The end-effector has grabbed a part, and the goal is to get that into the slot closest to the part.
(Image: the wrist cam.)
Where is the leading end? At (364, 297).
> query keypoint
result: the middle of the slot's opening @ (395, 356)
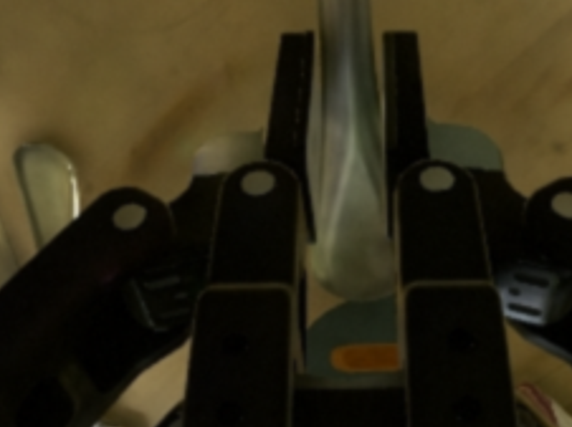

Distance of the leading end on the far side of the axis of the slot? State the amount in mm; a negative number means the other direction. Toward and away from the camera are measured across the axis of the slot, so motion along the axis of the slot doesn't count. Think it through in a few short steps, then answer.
Leading end at (364, 297), slot at (395, 356)
Gap along the axis ≈ 12.2 mm
Pushed straight in, it lands at (365, 329)
Its miss has a component of 27.5 px farther from the camera
Scale that way ≈ 2.52 px/mm
Offset = 27.5 / 2.52 = 10.9 mm
=> 10.9
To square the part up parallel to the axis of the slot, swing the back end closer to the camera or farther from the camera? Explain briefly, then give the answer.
If it were straight, the part would be seen about 49° from end-on
It's seen about 37° from end-on
Its back end leans 49 - 37 = 12° closer to the camera, so its leading end points farther from the camera
=> farther
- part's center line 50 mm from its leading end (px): (354, 163)
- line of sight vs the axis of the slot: 44 deg
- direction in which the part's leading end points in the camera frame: [0.01, 0.75, 0.67]
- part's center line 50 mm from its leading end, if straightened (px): (356, 137)
